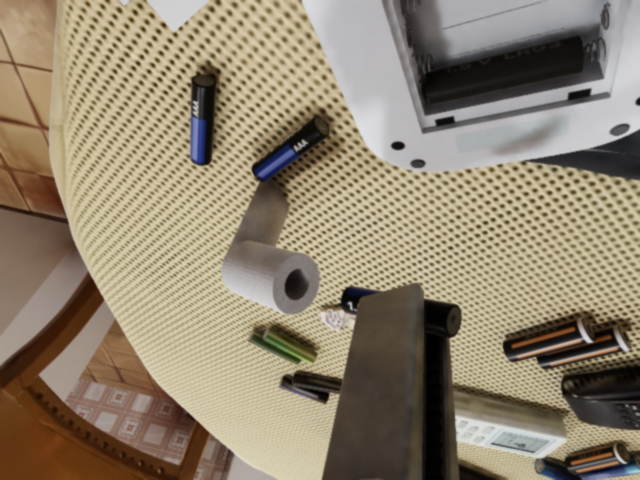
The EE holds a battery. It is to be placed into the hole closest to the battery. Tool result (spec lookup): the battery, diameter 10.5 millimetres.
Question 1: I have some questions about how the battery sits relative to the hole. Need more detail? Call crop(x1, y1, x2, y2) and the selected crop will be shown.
crop(260, 240, 370, 350)
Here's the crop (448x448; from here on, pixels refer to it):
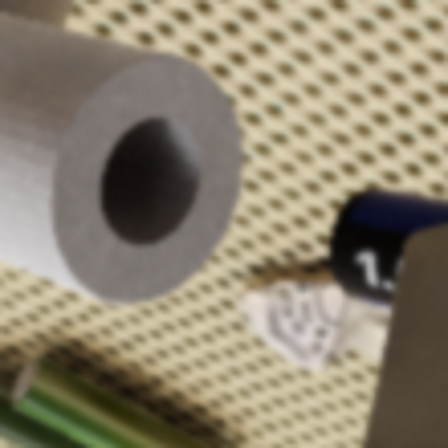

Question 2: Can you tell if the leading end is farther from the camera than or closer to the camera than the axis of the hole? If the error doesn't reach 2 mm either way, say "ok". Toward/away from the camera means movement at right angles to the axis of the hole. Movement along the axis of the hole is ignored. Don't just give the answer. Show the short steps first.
Leading end at [362, 242], hole at [151, 181]
Gap along the axis ≈ 20.4 mm
Pushed straight in, it lands at [215, 194]
Its miss has a component of 64.6 px farther from the camera
Scale that way ≈ 7.33 px/mm
Offset = 64.6 / 7.33 = 8.8 mm
Final answer: Farther

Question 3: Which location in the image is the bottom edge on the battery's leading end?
[349, 298]

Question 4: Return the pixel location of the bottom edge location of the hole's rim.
[131, 244]

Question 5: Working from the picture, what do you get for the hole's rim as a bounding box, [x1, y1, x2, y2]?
[100, 116, 200, 245]

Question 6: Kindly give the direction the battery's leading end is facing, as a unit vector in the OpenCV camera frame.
[-0.70, -0.06, 0.71]

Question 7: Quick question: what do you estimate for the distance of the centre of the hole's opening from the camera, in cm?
17.7 cm

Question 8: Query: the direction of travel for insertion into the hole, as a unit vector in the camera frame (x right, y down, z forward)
[-0.68, -0.14, 0.72]

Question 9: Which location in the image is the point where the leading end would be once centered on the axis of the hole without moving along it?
[299, 229]

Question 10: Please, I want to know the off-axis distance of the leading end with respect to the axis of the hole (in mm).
8.8 mm
